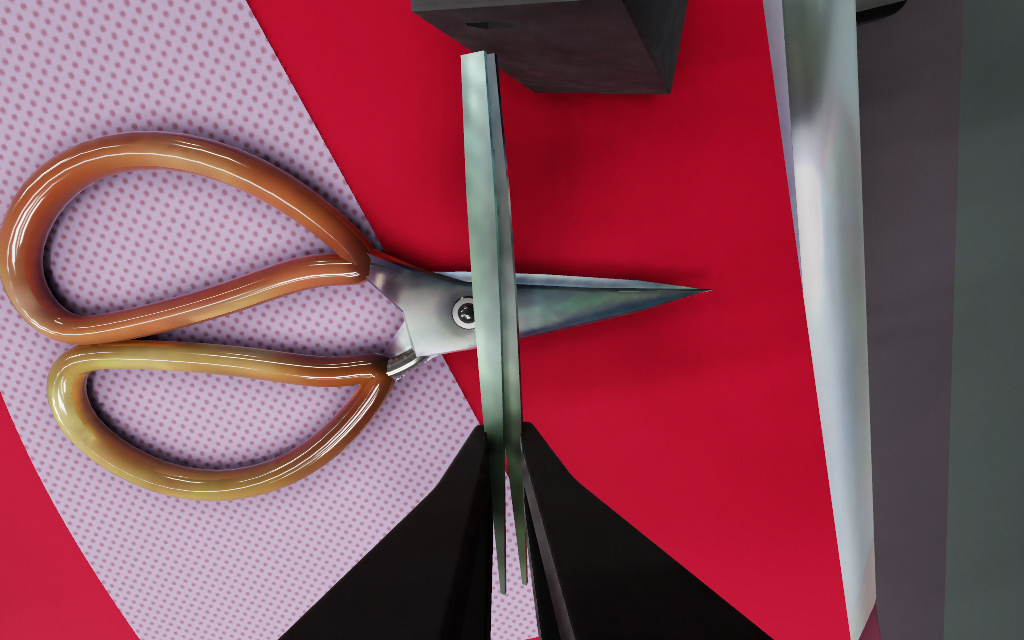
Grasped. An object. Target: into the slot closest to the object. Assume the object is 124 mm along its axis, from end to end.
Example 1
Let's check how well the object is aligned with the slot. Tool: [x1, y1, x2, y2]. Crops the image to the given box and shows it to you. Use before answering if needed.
[320, 0, 630, 310]
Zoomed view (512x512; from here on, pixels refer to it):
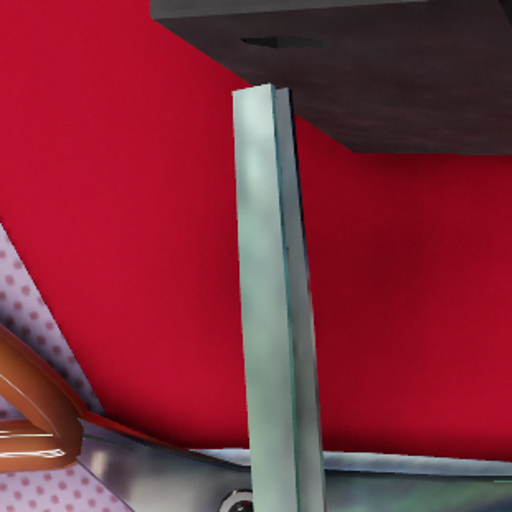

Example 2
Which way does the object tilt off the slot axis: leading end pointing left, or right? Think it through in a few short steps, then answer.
Leading end at [261, 87]
30 mm back along its center line: [279, 356]
If it were straight, that would be at [239, 354]
The difference has a component of 39.7 px right
At about 8.07 px/mm, that's 39.7 / 8.07 = 4.9 mm
Its back end leans asin(4.9 / 30) = 9° that way, so its leading end points left
=> left

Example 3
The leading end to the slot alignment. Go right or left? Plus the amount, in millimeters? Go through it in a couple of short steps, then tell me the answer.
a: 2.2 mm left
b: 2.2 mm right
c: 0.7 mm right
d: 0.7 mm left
Leading end at [261, 87], slot at [285, 42]
Gap along the axis ≈ 5.0 mm
Pushed straight in, it lands at [265, 38]
Its miss has a component of 19.8 px left
Scale that way ≈ 8.92 px/mm
Offset = 19.8 / 8.92 = 2.2 mm
=> b

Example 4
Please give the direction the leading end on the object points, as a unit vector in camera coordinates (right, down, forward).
[-0.06, -0.97, -0.24]

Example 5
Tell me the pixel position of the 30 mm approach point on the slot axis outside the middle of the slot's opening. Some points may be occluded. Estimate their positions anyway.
[261, 315]
